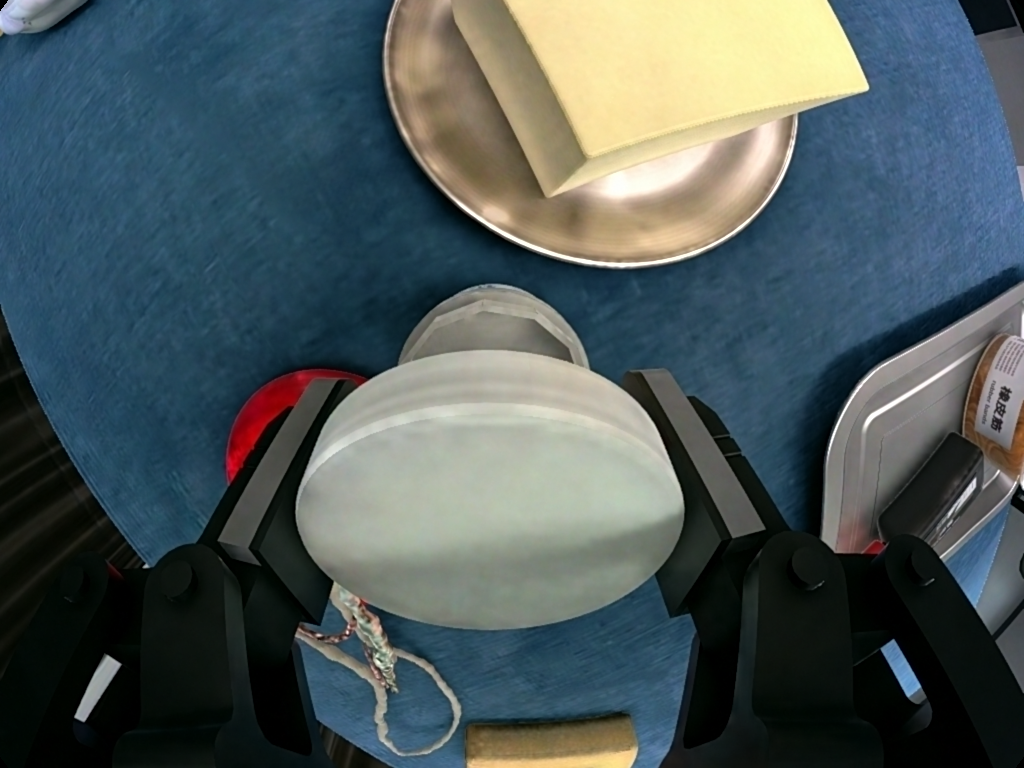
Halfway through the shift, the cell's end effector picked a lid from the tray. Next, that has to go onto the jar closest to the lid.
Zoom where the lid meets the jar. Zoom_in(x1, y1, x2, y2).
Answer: zoom_in(180, 70, 770, 660)
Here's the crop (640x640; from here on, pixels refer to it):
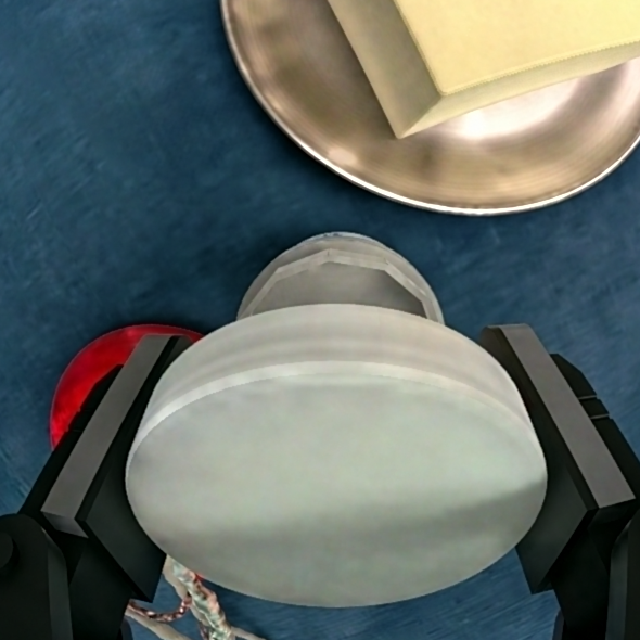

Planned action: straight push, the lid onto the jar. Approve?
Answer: No. Swing the lid's back end 19° towards the camera, pivoting on its leading end. Then slide it straight on.

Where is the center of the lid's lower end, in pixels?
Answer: [336, 465]

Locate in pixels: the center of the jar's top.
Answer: [338, 363]

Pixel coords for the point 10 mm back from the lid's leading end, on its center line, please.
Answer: [336, 527]

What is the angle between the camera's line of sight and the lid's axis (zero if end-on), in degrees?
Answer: 52°

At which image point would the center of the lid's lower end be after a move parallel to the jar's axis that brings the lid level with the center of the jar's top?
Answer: [337, 364]

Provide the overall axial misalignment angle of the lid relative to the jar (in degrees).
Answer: 19°
